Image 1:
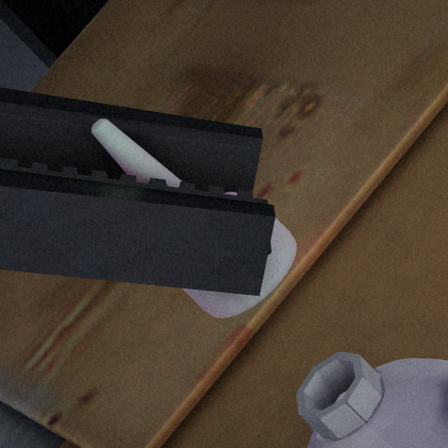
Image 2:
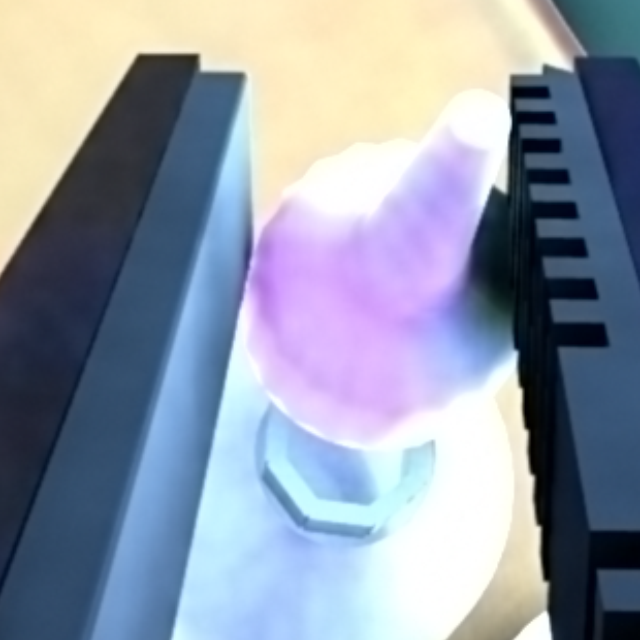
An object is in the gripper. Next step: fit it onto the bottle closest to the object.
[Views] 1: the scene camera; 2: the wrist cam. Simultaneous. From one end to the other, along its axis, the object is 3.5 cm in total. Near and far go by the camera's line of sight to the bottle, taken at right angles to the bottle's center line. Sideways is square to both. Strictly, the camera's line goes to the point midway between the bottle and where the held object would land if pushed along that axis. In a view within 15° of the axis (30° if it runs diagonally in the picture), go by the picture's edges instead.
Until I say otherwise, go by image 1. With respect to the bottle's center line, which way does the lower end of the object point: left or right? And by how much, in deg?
1° right
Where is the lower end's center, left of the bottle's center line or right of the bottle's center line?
Right
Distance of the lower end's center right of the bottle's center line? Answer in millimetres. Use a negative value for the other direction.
3
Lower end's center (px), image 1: [253, 277]
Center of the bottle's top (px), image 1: [329, 384]
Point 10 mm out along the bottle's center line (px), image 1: [290, 344]
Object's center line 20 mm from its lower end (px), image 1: [167, 190]
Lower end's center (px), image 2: [373, 317]
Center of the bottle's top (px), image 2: [349, 439]
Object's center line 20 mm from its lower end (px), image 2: [419, 220]
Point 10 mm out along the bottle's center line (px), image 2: [362, 410]
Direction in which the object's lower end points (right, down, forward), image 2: [-0.12, 0.39, 0.91]
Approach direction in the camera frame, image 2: [-0.10, 0.40, 0.91]
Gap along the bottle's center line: 23 mm
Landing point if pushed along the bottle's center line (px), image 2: [342, 398]
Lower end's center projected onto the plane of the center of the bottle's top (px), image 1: [344, 370]
